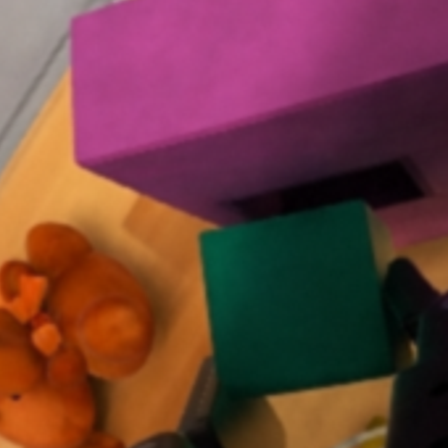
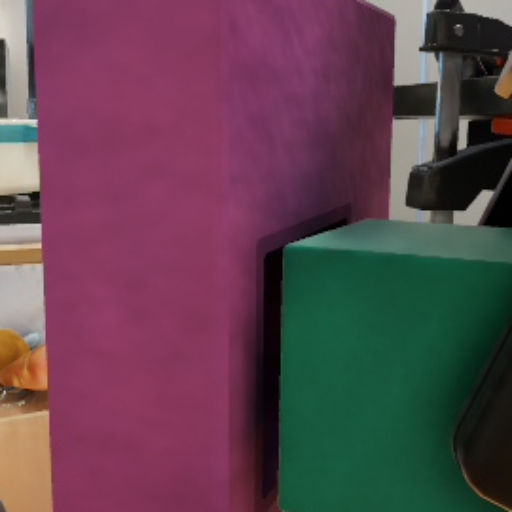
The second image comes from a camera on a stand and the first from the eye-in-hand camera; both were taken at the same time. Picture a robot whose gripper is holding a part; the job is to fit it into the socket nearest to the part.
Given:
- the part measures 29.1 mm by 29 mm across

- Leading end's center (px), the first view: [300, 230]
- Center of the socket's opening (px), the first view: [335, 200]
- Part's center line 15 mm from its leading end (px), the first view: [313, 310]
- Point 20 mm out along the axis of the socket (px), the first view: [355, 304]
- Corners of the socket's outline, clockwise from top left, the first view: [228, 202], [398, 160], [426, 196], [285, 230]
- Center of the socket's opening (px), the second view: [310, 341]
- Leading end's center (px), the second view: [326, 344]
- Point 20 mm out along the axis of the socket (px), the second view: [456, 362]
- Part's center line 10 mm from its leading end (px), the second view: [404, 355]
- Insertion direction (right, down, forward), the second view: [-0.94, -0.07, 0.34]
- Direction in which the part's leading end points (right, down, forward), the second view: [-0.93, -0.06, 0.35]
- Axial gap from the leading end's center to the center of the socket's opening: 4.8 mm
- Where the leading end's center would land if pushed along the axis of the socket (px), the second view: [290, 339]
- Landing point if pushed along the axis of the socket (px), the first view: [296, 205]
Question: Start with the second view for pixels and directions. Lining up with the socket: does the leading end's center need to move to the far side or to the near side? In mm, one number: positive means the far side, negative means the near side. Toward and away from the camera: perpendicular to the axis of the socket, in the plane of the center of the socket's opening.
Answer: +7.3
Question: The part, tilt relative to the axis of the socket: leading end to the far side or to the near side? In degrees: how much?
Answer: 1° to the far side
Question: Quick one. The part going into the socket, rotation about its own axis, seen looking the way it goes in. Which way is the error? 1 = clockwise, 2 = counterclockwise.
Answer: 1
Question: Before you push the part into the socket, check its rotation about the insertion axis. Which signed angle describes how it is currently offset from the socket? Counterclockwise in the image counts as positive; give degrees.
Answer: -3°
